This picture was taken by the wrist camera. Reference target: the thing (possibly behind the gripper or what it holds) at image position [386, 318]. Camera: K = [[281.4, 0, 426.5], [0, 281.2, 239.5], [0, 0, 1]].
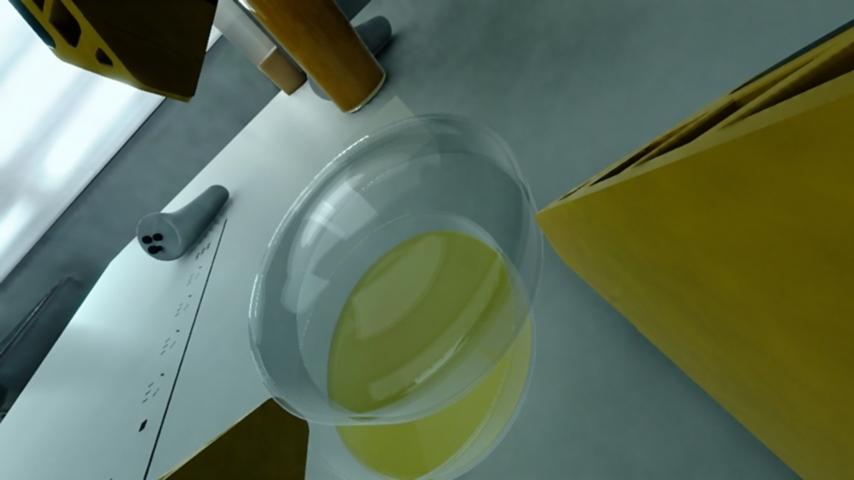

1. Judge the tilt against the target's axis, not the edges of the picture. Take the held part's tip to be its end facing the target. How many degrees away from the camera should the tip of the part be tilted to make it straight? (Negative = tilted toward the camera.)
-4.8°
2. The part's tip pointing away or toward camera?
away
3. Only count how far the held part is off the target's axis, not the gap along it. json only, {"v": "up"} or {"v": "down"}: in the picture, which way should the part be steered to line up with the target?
{"v": "down"}
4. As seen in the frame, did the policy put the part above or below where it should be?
Above
